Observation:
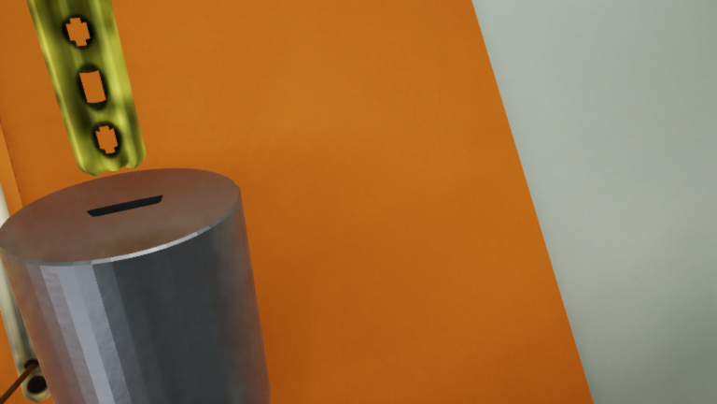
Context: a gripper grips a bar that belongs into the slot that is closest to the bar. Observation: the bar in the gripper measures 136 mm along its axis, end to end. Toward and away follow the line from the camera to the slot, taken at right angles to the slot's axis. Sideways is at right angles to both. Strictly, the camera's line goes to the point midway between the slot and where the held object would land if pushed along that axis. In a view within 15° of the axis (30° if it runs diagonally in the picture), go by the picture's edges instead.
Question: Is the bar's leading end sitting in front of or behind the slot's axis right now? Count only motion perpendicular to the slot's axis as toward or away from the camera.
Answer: In front

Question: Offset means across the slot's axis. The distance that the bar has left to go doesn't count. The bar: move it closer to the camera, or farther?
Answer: Farther

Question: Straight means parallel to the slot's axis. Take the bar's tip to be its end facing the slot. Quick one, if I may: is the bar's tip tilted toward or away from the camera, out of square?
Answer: Away

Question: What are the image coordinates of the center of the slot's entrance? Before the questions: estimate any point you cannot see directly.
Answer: (126, 206)

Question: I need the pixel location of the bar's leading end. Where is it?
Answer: (115, 170)

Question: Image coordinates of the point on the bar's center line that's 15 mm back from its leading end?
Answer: (97, 102)

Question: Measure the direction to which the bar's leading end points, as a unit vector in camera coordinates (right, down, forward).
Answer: [0.00, 0.86, 0.51]

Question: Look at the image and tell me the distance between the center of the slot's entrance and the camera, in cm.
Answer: 13.1 cm

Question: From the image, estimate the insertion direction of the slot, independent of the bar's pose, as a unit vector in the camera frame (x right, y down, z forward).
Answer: [0.05, 0.92, 0.40]

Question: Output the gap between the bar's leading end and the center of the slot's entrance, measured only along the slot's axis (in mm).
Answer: 11

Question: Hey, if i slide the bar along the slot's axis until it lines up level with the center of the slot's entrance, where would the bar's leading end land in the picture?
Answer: (126, 215)
